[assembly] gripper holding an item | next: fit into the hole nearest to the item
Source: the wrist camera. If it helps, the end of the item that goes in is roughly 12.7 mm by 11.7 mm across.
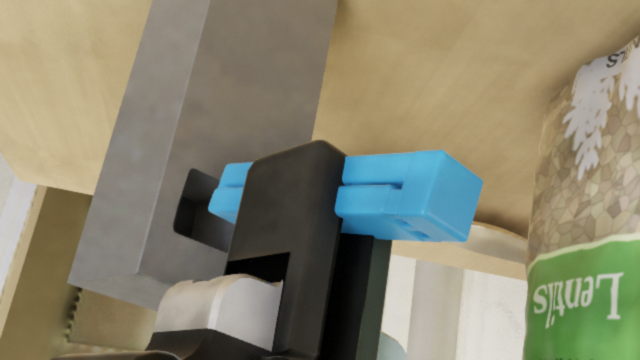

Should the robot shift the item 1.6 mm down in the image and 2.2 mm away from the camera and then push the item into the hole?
No. Tilt the item's rear end 9 deg up in the image and 5 deg away from the camera, pivoting on its leading end. Turn it 3 deg counterclockwise, as seen from its rear end. Then make that move, and guide it straight in.
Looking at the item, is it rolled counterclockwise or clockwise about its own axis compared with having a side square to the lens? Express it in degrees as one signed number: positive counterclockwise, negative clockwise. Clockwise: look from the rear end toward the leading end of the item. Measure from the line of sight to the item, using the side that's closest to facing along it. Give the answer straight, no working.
-22
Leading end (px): [235, 197]
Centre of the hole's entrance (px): [210, 210]
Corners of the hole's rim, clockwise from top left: [188, 165], [245, 192], [231, 254], [171, 231]
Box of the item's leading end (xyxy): [203, 161, 264, 232]
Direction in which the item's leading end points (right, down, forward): [-0.66, 0.00, 0.75]
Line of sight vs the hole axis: 36 deg
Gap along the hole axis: 12.9 mm
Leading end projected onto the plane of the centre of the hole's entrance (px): [200, 205]
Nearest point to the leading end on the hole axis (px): [244, 202]
